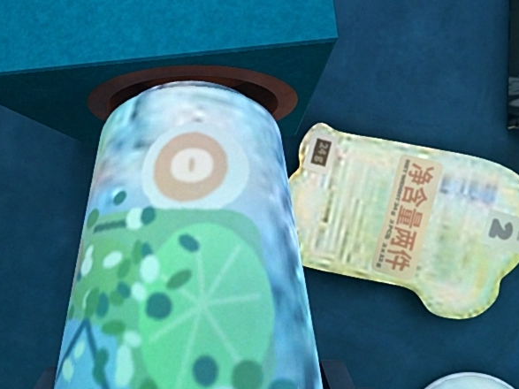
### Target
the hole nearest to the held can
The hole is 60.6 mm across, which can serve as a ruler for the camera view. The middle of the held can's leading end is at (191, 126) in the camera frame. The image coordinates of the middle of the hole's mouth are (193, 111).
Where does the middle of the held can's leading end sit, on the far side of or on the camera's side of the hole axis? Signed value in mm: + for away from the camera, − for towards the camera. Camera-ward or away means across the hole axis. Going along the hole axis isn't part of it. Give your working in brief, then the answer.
Leading end at (191, 126), hole at (193, 111)
Gap along the axis ≈ 9.1 mm
Pushed straight in, it lands at (191, 99)
Its miss has a component of 11.3 px towards the camera
Scale that way ≈ 0.98 px/mm
Offset = 11.3 / 0.98 = 11.5 mm
Answer: -11.5

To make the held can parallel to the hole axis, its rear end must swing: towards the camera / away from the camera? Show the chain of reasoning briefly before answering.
If it were straight, the held can would be seen about 73° from end-on
It's seen about 55° from end-on
Its rear end leans 73 - 55 = 18° towards the camera, so its leading end points away from the camera
Answer: Away

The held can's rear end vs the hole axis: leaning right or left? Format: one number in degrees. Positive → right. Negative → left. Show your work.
Leading end at (191, 126)
50 mm back along its center line: (191, 292)
If it were straight, that would be at (195, 291)
The difference has a component of 3.5 px left
At about 3.75 px/mm, that's 3.5 / 3.75 = 0.9 mm
Its rear end leans asin(0.9 / 50) = 1° that way, so its leading end points right
Answer: -1

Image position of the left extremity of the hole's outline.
(109, 112)

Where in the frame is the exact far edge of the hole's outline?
(193, 133)

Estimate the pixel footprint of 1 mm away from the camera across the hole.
0.9

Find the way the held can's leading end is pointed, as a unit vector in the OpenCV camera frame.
[-0.02, -0.84, 0.54]

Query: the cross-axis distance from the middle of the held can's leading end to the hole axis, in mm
11.5 mm
